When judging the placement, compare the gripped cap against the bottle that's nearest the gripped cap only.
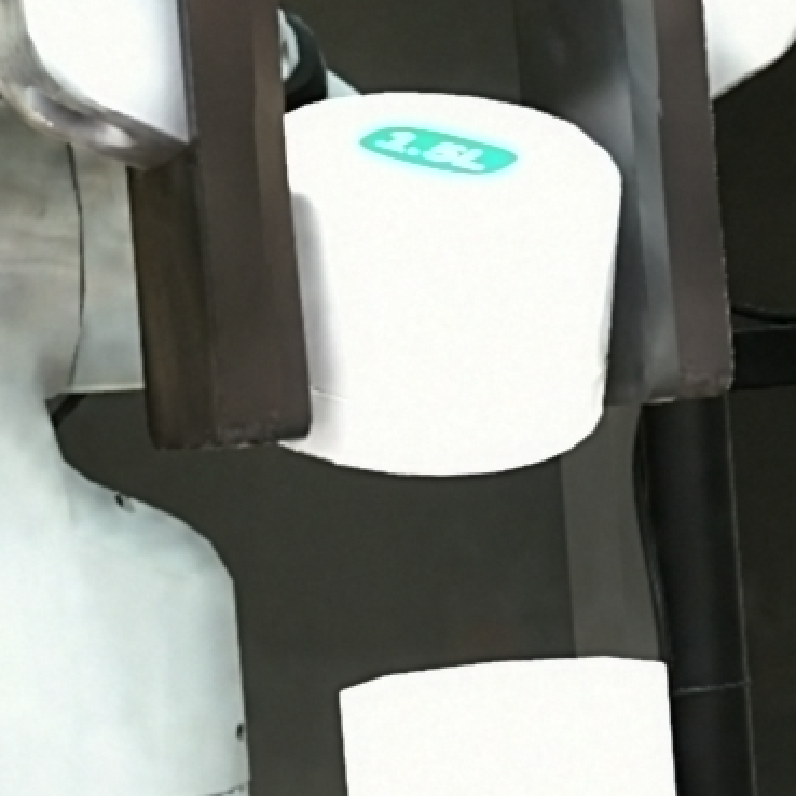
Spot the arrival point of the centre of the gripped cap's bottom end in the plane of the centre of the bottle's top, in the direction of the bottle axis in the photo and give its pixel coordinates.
[434, 667]
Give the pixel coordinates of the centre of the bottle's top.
[502, 678]
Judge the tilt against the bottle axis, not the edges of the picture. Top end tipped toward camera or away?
toward
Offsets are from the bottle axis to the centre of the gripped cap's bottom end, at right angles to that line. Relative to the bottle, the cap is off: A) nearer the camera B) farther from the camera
B
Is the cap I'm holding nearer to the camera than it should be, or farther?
It's farther than it should be.
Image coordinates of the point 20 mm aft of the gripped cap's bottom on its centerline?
[432, 169]
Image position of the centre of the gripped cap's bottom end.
[411, 395]
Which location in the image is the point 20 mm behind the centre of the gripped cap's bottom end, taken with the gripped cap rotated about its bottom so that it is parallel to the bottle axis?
[391, 155]
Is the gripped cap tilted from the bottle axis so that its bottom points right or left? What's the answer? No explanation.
Left
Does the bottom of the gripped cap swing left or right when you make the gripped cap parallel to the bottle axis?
Right
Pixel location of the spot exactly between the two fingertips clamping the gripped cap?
[437, 430]
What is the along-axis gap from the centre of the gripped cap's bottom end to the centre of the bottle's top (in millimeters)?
23.0 mm
